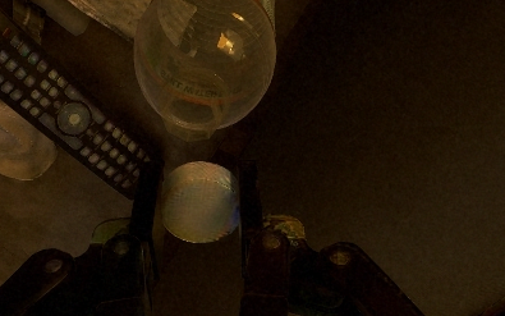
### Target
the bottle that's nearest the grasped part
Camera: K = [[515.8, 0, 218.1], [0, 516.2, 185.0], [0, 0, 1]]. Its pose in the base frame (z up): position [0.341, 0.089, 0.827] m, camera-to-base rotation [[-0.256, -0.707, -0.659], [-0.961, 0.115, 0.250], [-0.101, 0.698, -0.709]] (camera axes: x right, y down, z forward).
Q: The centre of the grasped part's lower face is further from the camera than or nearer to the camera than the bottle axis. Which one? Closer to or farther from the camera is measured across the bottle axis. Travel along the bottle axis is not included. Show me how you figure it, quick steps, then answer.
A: Leading end at (201, 195), bottle at (190, 119)
Gap along the axis ≈ 34.3 mm
Pushed straight on, it lands at (211, 134)
Its miss has a component of 10.9 px further from the camera
Scale that way ≈ 1.96 px/mm
Offset = 10.9 / 1.96 = 5.6 mm
Answer: Further

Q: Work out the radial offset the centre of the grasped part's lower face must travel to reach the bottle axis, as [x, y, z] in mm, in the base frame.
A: [9.2, 6.4, 0.0]

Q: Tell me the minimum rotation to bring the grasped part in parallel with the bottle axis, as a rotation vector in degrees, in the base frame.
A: [-8, -7, 0]

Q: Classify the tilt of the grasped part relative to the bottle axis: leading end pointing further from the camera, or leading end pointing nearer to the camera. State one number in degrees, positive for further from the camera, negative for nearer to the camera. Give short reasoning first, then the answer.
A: If it were straight, the grasped part would be seen about 46° from end-on
It's seen about 37° from end-on
Its tail end leans 46 - 37 = 9° nearer to the camera, so its leading end points further from the camera
Answer: 9

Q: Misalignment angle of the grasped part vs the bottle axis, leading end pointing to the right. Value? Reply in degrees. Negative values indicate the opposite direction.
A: -5

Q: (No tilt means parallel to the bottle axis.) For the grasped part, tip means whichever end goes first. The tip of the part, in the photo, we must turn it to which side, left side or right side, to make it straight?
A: right
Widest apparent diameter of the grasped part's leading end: 81 px
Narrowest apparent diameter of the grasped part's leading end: 65 px
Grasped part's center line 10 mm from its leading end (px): (200, 212)
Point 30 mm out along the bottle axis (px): (178, 170)
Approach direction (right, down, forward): [0.10, -0.70, 0.71]
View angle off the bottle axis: 38°
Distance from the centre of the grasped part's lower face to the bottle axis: 11.2 mm
